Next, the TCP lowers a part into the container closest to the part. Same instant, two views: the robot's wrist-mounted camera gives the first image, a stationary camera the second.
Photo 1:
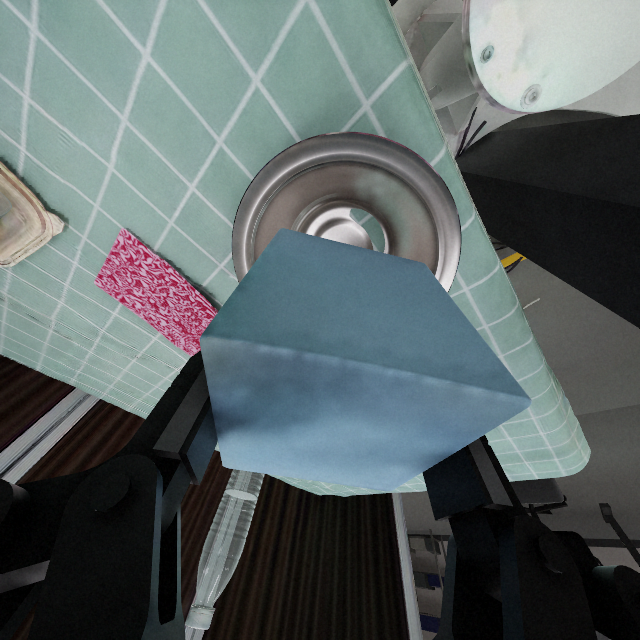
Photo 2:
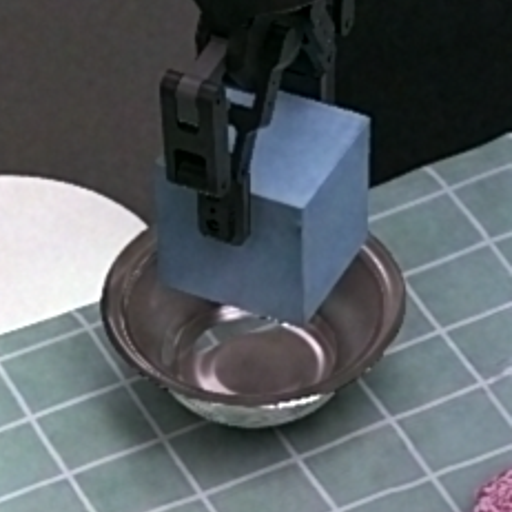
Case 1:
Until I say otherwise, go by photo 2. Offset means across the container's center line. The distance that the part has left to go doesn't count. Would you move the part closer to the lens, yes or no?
No
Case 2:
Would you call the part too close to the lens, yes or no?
Yes
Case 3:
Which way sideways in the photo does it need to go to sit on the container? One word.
left
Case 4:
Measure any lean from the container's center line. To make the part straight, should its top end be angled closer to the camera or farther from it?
It should be angled closer to the camera.
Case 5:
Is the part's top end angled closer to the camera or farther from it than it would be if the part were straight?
It's angled farther from the camera.
